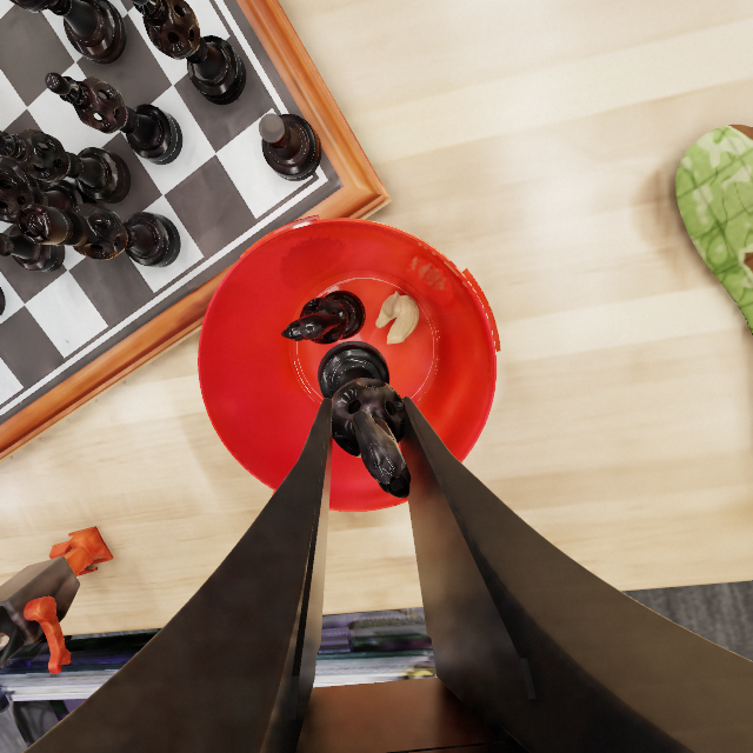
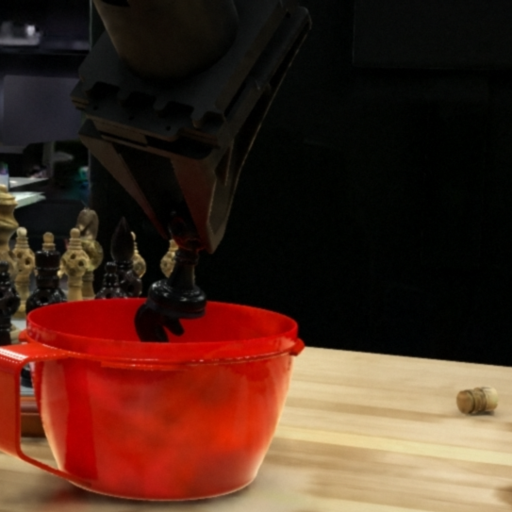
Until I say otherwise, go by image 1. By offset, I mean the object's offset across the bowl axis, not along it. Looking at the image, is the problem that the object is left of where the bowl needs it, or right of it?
It's right of it.
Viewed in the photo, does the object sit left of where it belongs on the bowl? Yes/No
No
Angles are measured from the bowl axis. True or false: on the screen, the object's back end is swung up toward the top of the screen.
False
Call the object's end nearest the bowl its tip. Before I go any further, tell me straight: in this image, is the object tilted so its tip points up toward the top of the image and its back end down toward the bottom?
Yes
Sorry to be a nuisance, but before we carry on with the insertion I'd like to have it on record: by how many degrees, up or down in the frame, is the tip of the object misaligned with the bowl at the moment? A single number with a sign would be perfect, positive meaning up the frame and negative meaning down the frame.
+4°
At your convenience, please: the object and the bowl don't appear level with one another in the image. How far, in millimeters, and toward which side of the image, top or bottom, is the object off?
Toward the top, 2 mm
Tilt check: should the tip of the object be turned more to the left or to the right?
right
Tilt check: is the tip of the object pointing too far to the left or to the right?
left
